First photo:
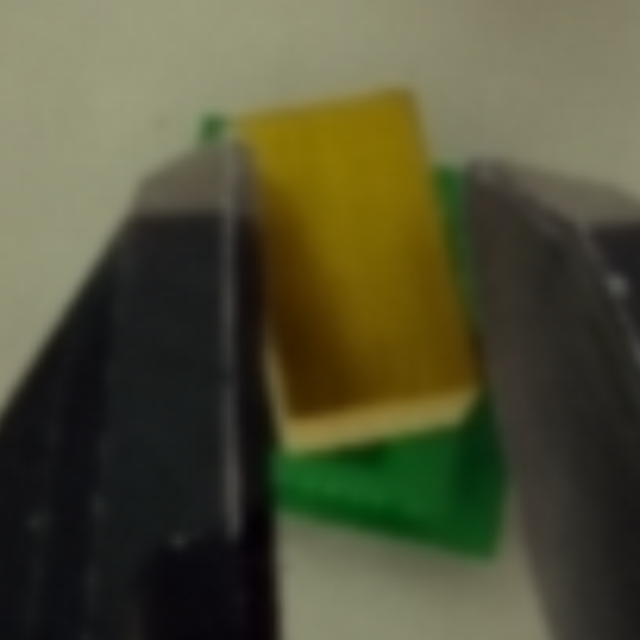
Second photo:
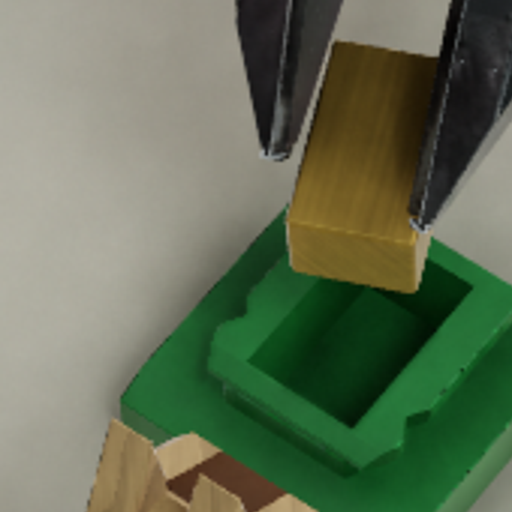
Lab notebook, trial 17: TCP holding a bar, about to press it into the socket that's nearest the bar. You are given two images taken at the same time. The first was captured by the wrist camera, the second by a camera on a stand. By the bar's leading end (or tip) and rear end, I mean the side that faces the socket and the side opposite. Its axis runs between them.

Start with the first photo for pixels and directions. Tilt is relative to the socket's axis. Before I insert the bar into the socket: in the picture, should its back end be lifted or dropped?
Dropped
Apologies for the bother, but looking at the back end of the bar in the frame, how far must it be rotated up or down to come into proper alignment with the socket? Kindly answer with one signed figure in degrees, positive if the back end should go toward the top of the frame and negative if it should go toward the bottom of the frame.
-7°
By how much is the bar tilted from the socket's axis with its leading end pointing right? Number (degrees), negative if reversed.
1
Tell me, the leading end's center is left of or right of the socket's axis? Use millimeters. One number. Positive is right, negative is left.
-1.7
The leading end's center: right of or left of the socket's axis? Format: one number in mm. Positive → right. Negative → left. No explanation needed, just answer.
-1.7
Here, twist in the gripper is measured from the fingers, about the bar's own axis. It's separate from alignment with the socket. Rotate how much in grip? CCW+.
-8°
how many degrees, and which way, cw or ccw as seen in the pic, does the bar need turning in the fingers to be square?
8° cw
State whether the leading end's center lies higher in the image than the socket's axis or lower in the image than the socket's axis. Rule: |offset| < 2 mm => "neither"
neither
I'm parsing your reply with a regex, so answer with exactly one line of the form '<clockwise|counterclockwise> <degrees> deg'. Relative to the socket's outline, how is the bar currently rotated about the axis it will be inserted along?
counterclockwise 23 deg
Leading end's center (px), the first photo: (345, 294)
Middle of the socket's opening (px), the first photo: (343, 334)
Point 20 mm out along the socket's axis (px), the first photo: (354, 311)
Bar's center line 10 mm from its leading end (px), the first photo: (350, 260)
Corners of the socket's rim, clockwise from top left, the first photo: (293, 200), (442, 234), (395, 476), (240, 439)
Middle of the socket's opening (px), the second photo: (360, 324)
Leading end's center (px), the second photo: (376, 192)
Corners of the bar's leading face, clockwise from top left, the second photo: (337, 90), (462, 112), (416, 297), (289, 273)
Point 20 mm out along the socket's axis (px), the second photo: (362, 242)
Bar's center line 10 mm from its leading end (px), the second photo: (374, 155)
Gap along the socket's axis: 32.4 mm
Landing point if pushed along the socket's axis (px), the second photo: (372, 327)
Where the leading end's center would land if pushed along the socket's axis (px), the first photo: (328, 336)
